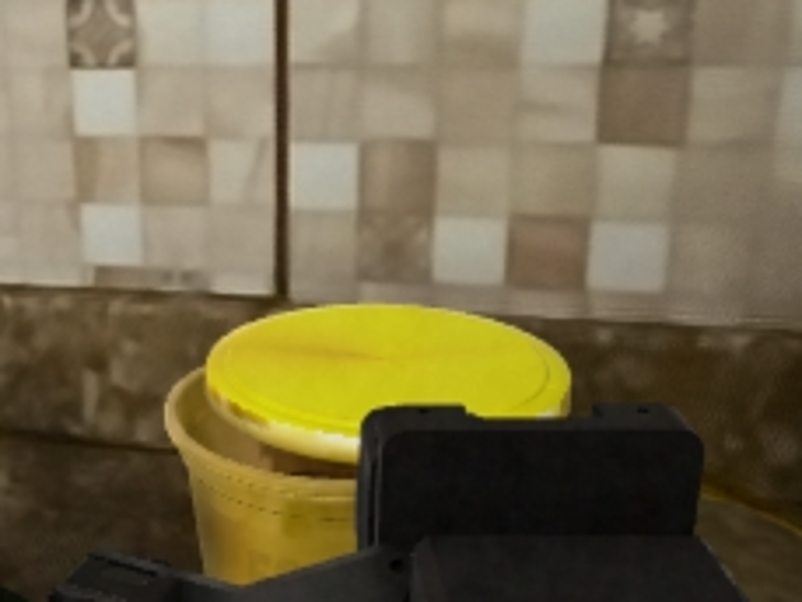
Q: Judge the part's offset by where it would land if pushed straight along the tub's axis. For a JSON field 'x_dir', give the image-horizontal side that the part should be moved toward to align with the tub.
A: left

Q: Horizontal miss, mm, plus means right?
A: 15.9 mm
